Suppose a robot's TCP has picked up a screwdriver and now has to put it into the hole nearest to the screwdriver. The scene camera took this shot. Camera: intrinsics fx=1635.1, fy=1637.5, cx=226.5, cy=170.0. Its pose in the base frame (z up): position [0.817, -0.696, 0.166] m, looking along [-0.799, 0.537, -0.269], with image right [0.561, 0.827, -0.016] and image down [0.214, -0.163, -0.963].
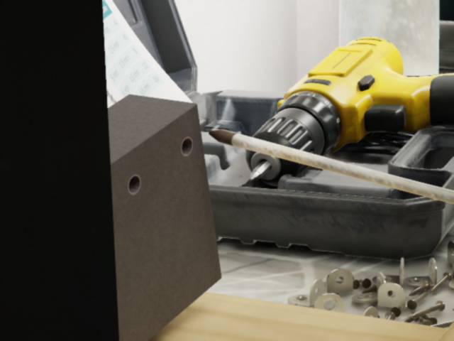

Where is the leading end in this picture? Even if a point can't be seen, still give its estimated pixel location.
(209,132)
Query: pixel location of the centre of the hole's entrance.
(186,146)
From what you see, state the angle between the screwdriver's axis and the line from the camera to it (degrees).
55 deg
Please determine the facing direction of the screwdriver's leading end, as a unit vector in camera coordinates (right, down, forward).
[-0.80, -0.21, 0.56]
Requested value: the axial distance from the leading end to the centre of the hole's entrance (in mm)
4.7 mm
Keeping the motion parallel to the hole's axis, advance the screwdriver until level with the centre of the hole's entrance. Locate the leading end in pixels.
(199,131)
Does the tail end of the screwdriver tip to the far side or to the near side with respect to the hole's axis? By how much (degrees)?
Near side, 2 deg
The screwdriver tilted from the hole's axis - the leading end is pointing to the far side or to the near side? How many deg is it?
Far side, 2 deg
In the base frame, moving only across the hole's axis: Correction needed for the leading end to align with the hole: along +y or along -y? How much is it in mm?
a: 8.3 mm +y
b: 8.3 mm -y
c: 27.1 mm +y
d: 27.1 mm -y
b
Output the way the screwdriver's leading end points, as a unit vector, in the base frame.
[-0.94, -0.33, 0.06]
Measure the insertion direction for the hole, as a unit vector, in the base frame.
[-0.93, -0.38, 0.00]
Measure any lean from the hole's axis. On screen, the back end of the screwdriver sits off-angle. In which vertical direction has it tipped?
Down
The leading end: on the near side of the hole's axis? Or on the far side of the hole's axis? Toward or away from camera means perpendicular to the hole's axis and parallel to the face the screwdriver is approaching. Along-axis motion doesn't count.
Far side
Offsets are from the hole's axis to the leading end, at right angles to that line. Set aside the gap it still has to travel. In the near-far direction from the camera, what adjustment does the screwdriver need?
Move it nearer the camera.
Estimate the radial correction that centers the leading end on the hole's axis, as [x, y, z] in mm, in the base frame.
[3.4, -8.3, -4.1]
